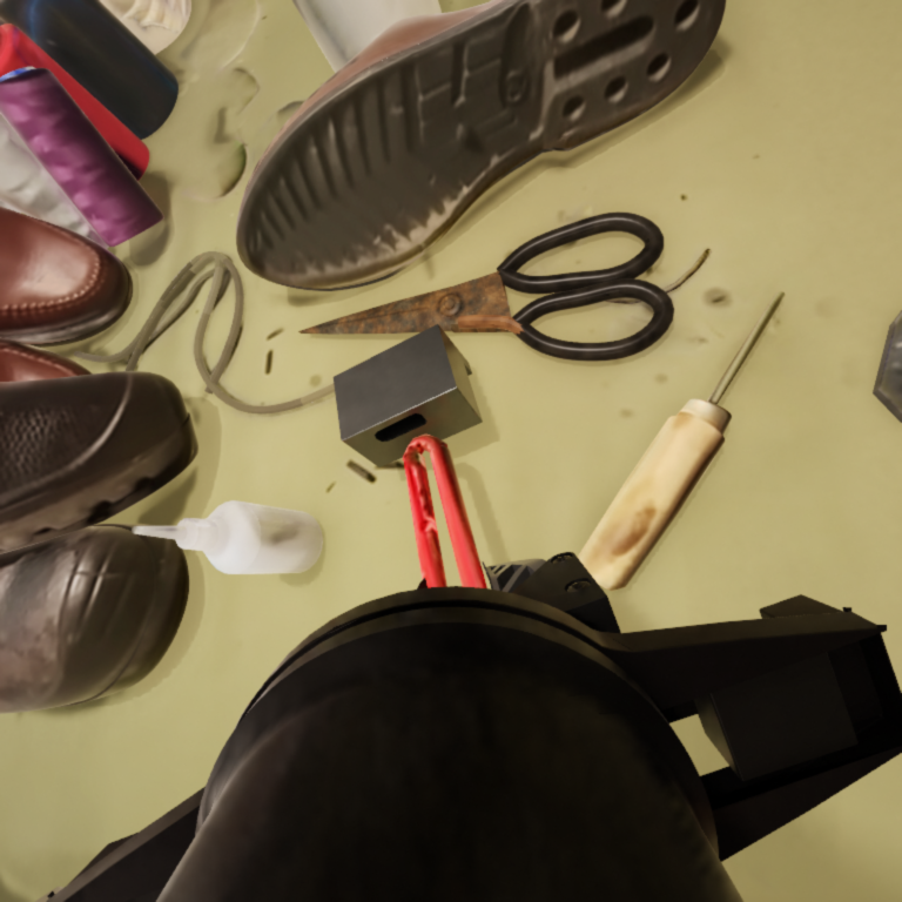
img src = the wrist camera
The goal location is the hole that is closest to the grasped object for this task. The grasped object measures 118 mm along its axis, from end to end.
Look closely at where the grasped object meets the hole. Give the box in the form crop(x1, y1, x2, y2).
crop(250, 330, 500, 580)
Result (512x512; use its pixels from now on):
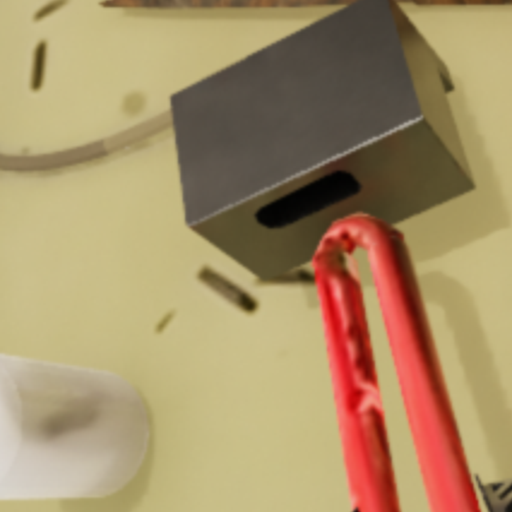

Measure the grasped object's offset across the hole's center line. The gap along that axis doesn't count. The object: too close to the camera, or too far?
Too far

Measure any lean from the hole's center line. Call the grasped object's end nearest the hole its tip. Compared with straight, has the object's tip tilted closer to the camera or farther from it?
Closer to the camera.

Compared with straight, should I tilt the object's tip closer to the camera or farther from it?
Farther from the camera.

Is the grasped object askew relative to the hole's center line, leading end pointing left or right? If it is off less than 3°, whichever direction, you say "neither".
neither

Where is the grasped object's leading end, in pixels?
(349, 217)

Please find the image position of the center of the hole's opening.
(306, 201)

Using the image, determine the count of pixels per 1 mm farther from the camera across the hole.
2.6

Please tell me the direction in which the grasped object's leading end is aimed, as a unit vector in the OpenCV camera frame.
[-0.20, -0.87, 0.45]

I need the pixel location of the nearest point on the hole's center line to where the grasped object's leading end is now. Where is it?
(308, 213)

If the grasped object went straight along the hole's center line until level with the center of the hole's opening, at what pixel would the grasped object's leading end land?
(346, 206)

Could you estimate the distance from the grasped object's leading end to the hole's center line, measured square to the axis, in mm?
10 mm

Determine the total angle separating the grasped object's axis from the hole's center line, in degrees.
4°
